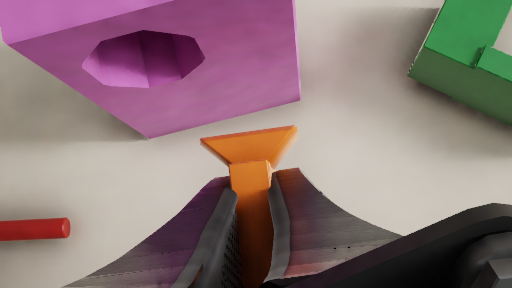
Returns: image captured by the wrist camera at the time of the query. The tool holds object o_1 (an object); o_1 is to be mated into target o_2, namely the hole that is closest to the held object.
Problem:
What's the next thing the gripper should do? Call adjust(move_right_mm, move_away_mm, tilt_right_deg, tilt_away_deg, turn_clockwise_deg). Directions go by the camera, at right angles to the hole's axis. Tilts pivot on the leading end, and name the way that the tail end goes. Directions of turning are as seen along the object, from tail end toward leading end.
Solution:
adjust(-17.2, 1.2, 6, -5, 0)
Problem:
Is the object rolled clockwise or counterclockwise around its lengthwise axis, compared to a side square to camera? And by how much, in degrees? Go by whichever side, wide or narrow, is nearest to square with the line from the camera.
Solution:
4° counterclockwise
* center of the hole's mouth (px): (146, 62)
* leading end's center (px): (250, 134)
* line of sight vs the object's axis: 83°
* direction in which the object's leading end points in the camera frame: [-0.13, -0.99, 0.11]
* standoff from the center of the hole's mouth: 20 mm
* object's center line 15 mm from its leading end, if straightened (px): (267, 207)
